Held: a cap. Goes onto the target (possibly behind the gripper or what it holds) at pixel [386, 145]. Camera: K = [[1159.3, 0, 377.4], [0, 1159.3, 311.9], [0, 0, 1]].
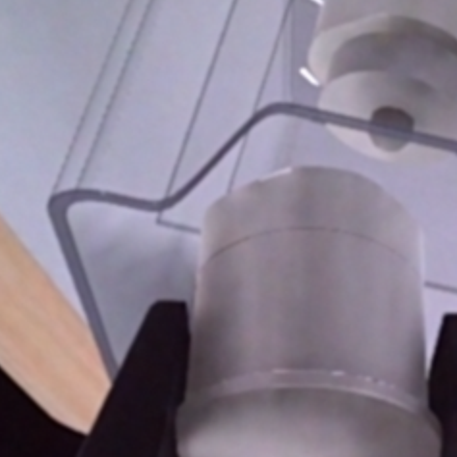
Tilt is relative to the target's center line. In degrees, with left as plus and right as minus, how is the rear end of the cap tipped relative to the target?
-11°
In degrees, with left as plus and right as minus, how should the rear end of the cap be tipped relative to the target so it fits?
+11°
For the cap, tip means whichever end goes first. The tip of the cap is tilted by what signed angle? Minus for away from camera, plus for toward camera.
-9°
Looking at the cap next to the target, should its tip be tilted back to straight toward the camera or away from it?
Its tip should be tilted back toward the camera.
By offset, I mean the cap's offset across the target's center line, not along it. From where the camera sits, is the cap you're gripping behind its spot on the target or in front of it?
In front
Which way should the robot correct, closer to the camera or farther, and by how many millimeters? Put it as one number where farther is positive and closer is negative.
+7.9 mm
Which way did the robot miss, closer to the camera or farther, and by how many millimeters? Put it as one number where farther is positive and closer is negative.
-7.9 mm
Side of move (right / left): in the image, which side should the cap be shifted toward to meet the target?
Right
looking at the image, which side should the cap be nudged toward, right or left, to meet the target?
right
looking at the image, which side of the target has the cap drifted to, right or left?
left
